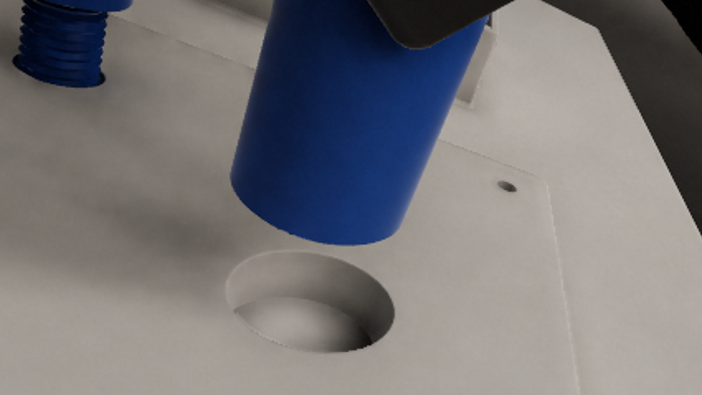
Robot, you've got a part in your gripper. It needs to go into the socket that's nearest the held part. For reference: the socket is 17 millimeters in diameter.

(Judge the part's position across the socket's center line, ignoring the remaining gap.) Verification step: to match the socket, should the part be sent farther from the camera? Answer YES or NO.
YES
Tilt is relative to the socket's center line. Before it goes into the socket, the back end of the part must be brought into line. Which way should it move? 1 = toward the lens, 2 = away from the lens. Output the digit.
2
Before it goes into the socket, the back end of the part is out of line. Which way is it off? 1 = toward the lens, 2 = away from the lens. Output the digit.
1
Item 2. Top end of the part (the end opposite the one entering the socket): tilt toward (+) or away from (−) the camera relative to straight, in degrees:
3°
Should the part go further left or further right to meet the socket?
right
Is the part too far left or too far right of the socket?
left
